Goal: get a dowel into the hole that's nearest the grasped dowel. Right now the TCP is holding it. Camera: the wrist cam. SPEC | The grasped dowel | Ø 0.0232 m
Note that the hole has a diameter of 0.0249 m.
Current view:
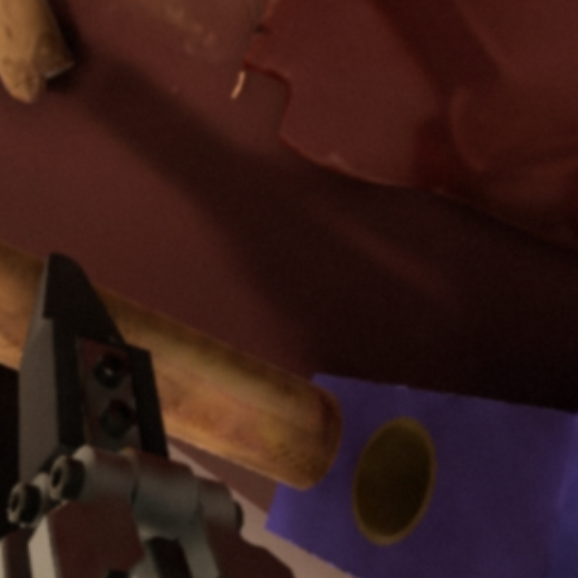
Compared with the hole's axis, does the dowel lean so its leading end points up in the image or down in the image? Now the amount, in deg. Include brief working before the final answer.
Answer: Leading end at (314, 439)
50 mm back along its center line: (126, 356)
If it were straight, that would be at (126, 354)
The difference has a component of 2.0 px down in the image
At about 4.65 px/mm, that's 2.0 / 4.65 = 0.4 mm
Its rear end leans asin(0.4 / 50) = 0° that way
Answer: 0 degrees

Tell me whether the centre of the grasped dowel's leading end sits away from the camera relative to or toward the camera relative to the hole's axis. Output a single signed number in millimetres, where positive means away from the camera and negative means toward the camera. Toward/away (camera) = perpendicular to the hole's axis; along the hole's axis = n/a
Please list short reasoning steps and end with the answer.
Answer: Leading end at (314, 439), hole at (391, 478)
Gap along the axis ≈ 16.1 mm
Pushed straight in, it lands at (370, 465)
Its miss has a component of 24.6 px away from the camera
Scale that way ≈ 2.72 px/mm
Offset = 24.6 / 2.72 = 9.0 mm
Answer: +9.0

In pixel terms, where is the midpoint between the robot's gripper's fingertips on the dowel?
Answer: (37, 292)

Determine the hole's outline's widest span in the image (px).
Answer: 115 px

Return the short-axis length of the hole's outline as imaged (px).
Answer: 70 px

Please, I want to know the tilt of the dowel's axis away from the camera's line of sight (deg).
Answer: 59 degrees

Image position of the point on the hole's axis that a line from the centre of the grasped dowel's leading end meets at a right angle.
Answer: (332, 452)

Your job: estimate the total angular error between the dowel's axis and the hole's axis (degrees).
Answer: 1 degree
